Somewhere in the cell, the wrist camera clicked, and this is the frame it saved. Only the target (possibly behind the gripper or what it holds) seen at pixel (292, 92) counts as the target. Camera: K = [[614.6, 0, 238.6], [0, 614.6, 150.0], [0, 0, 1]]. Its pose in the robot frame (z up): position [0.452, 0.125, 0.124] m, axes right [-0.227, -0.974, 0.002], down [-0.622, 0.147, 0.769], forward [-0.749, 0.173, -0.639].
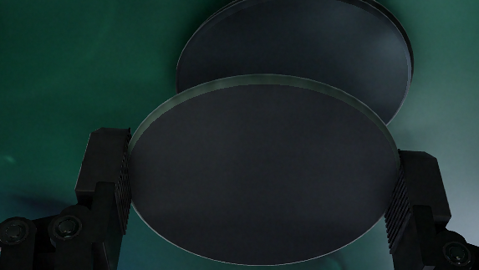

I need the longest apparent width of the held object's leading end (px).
274

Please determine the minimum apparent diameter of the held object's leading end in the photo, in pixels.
187

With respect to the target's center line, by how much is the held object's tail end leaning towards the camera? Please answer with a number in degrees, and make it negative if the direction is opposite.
5

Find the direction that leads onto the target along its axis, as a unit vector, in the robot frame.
[0.00, 0.00, -1.00]

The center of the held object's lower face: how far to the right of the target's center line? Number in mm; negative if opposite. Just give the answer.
-9

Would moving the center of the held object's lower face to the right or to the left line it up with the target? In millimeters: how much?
9 mm right

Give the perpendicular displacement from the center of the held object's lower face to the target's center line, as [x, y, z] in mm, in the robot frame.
[-5.0, -8.5, 0.0]

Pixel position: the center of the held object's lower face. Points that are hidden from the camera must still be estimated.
[261, 180]

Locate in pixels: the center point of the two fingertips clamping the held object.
[262, 155]

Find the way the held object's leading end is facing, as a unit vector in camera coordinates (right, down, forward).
[0.01, -0.71, 0.71]

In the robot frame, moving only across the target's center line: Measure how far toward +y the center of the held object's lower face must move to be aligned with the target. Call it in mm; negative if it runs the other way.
-8

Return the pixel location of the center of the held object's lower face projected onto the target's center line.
[300, 188]

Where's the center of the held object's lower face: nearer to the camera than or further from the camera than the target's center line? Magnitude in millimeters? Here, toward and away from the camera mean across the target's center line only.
4 mm nearer

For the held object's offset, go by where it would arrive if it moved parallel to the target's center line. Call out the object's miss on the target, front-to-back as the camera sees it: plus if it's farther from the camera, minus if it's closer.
-4 mm

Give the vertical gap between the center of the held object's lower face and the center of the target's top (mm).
32

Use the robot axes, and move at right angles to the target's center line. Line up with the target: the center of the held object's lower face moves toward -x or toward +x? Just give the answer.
-x

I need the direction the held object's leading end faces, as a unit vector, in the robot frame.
[-0.09, 0.01, -1.00]
